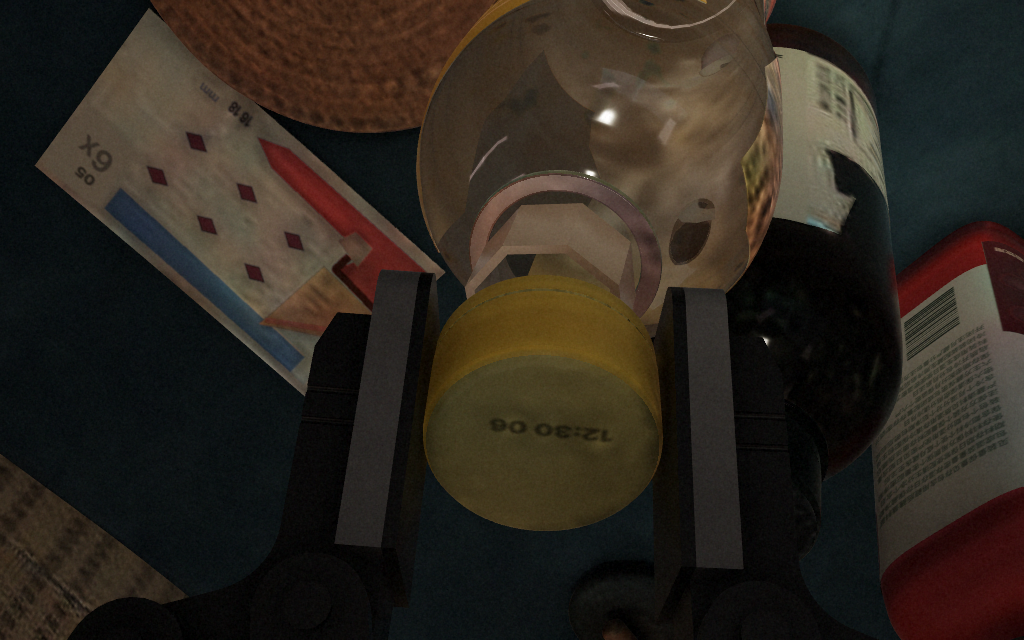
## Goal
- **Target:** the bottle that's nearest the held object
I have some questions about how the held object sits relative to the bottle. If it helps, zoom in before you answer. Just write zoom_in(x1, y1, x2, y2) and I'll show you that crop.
zoom_in(370, 170, 700, 500)
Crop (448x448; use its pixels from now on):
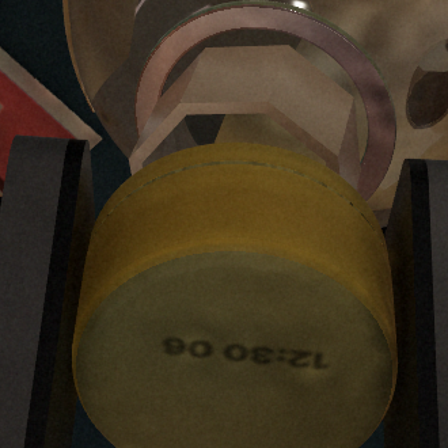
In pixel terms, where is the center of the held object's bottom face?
(237, 266)
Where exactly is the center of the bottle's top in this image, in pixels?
(236, 196)
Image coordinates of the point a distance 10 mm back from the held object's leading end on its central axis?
(234, 330)
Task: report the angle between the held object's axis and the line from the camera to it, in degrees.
37
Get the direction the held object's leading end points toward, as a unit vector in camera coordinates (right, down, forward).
[0.05, -0.57, 0.82]
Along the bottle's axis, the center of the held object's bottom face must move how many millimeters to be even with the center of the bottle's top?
15.4 mm
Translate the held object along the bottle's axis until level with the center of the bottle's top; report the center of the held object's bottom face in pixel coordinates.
(264, 185)
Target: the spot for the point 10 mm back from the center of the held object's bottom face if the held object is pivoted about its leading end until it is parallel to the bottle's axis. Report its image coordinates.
(217, 326)
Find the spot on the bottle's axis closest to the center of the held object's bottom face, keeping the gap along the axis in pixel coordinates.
(208, 277)
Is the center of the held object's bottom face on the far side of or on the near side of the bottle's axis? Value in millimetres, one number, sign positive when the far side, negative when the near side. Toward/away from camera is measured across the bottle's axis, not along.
-2.5
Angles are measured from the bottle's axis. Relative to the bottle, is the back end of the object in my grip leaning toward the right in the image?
Yes
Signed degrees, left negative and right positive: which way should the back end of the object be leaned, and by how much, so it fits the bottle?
-10°
